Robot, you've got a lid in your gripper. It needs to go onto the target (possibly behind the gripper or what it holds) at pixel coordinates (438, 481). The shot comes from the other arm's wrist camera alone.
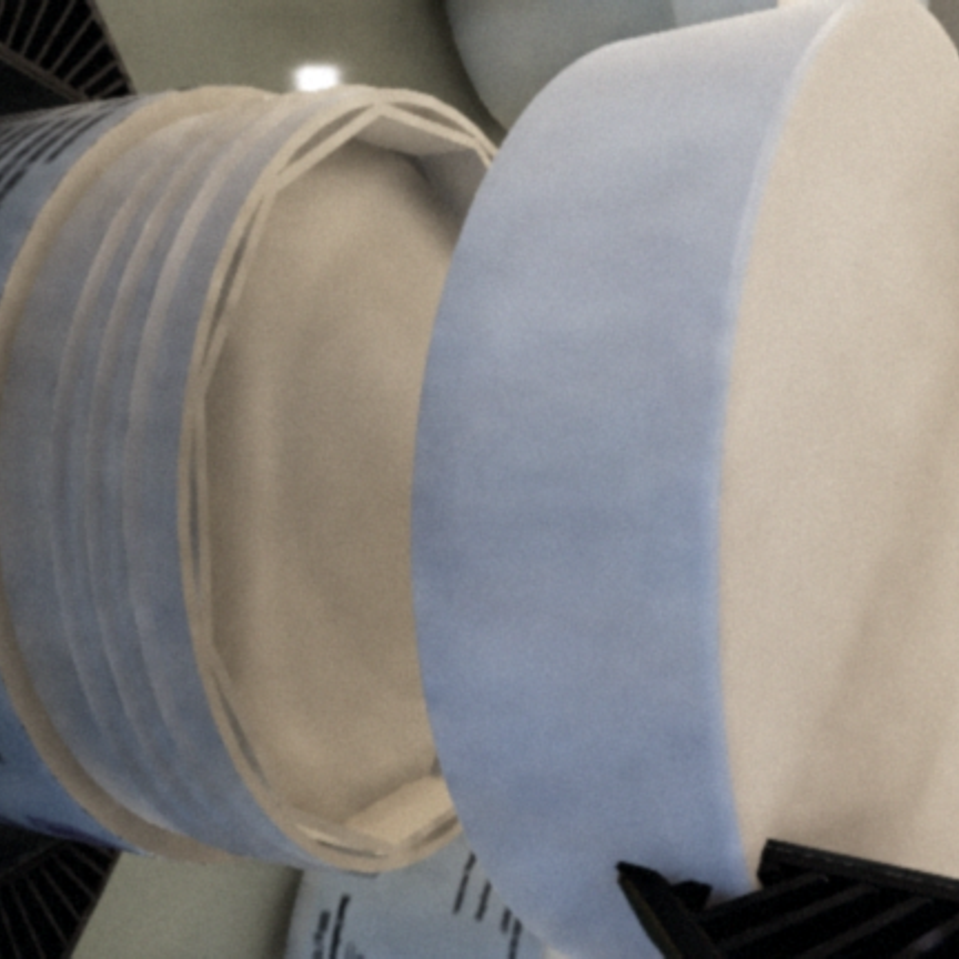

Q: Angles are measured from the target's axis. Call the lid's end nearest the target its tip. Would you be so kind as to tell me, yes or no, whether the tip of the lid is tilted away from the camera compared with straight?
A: Yes
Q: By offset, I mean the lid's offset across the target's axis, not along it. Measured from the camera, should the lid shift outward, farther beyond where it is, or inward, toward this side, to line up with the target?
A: Inward
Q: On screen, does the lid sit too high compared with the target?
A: No
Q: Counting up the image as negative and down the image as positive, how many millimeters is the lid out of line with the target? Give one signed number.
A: +1.5 mm
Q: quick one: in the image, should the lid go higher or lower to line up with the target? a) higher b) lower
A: a
